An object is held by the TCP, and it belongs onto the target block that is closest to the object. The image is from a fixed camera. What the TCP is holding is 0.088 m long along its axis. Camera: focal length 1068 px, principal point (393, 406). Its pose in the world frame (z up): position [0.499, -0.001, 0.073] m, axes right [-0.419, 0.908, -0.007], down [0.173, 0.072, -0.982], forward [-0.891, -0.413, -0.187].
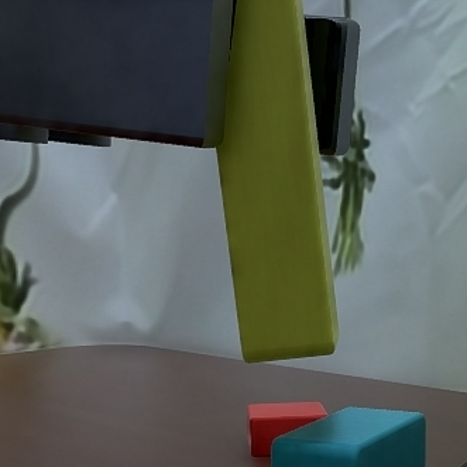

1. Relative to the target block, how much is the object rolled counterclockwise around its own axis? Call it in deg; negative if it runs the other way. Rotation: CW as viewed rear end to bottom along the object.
+24
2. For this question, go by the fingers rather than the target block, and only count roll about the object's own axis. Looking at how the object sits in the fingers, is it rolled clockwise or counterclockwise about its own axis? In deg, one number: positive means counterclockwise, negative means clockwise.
+25
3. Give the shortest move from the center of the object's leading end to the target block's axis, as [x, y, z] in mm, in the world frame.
[-3.8, 7.9, 0.0]
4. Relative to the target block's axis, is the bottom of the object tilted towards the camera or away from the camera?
Towards
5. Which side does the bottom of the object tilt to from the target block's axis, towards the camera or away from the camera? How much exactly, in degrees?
2 degrees towards
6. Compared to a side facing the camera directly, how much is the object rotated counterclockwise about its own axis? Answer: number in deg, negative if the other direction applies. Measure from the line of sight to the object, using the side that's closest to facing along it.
-4
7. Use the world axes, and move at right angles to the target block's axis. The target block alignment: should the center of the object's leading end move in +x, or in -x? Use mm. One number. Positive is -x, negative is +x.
+3.8
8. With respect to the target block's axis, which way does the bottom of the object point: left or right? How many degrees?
5 degrees right
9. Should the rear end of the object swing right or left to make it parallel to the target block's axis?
Right
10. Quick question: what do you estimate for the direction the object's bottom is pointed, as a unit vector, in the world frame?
[-0.01, 0.10, -0.99]
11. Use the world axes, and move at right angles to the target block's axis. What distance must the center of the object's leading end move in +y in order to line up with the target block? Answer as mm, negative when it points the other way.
+7.9
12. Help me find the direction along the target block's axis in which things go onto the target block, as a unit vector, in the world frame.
[0.00, 0.00, -1.00]
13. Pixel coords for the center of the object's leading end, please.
(295, 350)
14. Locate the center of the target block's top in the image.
(352, 423)
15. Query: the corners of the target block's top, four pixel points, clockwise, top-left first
(268, 438), (348, 405), (427, 410), (358, 446)
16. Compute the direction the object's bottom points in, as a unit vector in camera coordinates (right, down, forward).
[0.10, 0.98, 0.16]
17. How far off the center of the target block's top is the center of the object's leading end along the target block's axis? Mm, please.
11.7 mm
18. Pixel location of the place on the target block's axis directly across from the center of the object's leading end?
(351, 349)
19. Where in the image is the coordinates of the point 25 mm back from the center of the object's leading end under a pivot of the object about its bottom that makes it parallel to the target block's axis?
(291, 185)
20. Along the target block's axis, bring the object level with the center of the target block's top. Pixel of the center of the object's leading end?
(297, 424)
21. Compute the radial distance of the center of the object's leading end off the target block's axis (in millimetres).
8.7
